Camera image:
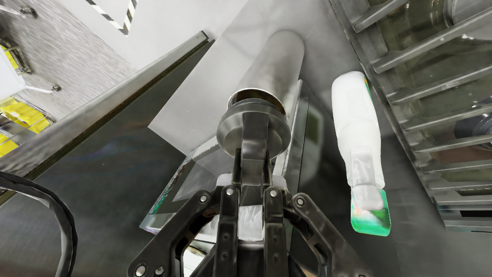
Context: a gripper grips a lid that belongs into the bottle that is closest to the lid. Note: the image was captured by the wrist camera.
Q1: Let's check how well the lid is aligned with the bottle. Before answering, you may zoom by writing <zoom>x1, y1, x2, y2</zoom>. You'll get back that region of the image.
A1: <zoom>180, 50, 310, 180</zoom>
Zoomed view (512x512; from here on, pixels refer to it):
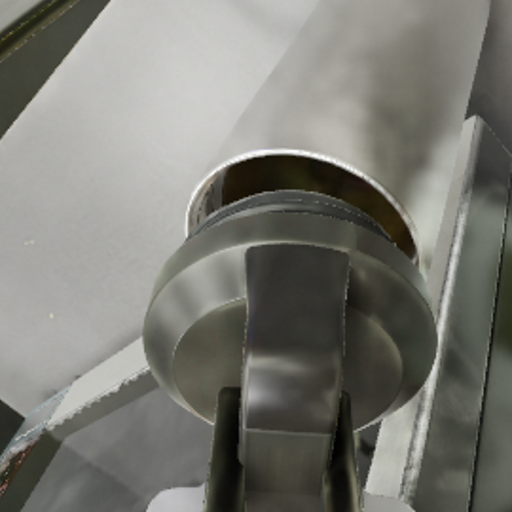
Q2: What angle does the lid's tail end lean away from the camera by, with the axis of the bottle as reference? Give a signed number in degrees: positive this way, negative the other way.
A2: -4.4
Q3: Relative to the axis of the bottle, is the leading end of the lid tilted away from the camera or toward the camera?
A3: Away
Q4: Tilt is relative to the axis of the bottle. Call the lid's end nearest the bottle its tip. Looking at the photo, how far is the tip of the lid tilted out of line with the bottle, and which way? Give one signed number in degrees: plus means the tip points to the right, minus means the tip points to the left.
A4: -13.9°
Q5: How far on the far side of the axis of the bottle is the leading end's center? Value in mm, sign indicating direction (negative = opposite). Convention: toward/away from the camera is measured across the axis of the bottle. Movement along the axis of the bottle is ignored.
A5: -1
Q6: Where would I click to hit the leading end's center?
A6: [290, 279]
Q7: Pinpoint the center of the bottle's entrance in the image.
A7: [298, 260]
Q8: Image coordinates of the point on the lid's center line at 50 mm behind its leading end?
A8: [284, 421]
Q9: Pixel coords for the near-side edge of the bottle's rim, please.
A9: [339, 166]
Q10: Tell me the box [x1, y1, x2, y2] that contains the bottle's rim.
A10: [188, 154, 417, 344]
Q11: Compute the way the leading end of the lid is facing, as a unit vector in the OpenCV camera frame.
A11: [0.06, -0.74, 0.67]
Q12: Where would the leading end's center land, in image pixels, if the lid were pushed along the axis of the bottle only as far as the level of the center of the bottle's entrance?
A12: [300, 258]
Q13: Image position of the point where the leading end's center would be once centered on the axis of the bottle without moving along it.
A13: [289, 282]
